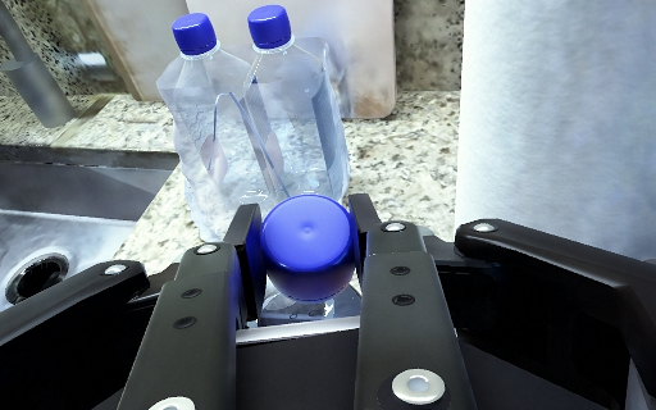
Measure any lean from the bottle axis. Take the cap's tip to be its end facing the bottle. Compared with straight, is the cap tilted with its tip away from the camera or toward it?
It's tilted with its tip away from the camera.
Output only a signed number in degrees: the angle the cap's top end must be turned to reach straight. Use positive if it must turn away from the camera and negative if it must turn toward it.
12.2
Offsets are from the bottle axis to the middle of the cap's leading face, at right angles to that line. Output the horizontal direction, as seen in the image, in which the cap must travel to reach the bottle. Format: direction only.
left
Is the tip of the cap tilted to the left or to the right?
The tip is tilted to the left.
